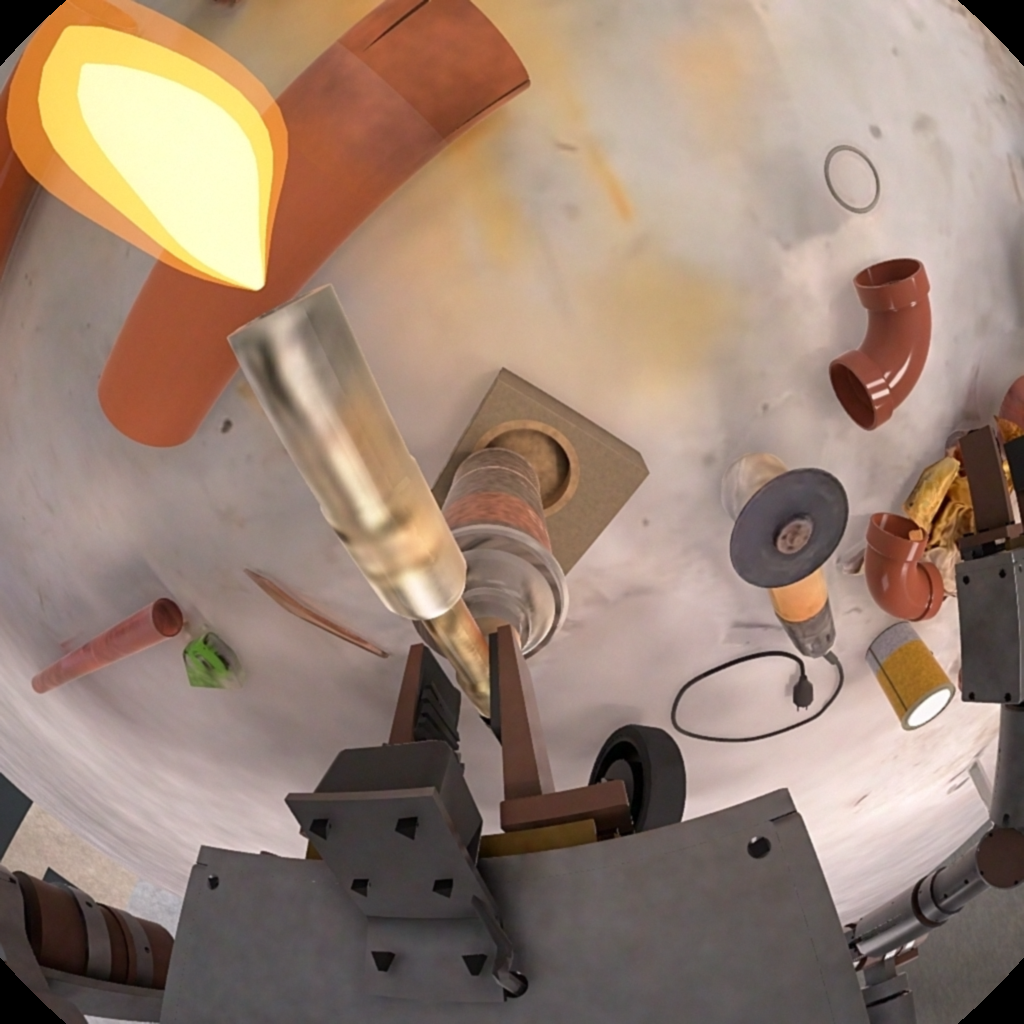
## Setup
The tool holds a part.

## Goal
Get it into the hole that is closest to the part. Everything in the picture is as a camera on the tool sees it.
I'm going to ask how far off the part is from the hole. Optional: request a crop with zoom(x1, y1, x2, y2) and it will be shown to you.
zoom(210, 300, 720, 810)
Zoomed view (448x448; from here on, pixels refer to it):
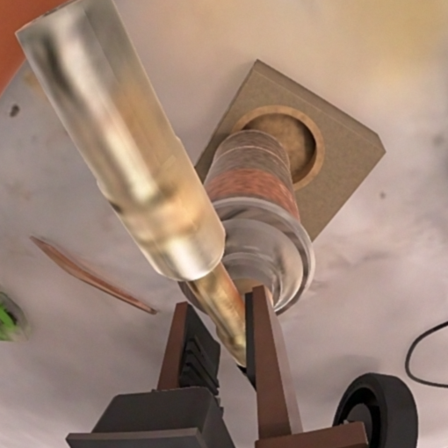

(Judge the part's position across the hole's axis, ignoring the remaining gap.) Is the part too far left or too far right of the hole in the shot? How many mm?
Left, 18.8 mm

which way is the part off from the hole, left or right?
left

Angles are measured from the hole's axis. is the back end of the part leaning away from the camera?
no

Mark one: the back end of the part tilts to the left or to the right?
right

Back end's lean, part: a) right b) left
a

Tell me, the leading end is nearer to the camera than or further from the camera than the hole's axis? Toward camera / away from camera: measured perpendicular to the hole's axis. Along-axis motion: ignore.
further

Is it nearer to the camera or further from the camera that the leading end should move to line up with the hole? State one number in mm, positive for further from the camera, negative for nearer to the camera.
-15.1

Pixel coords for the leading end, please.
(251, 167)

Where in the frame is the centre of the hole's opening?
(275, 151)

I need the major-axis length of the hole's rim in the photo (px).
82 px

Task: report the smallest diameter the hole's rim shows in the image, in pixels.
74 px

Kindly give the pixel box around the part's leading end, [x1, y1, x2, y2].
[213, 129, 289, 202]

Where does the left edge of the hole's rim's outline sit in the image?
(235, 145)

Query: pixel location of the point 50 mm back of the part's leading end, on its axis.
(249, 186)

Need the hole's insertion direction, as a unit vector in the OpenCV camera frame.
[0.06, -0.49, 0.87]

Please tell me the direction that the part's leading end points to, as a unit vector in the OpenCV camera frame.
[0.00, -0.33, 0.94]

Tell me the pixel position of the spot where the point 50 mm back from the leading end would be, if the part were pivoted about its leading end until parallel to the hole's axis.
(245, 196)

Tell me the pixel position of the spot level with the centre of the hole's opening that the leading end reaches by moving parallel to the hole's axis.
(251, 164)

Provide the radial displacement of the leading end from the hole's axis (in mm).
24.1 mm
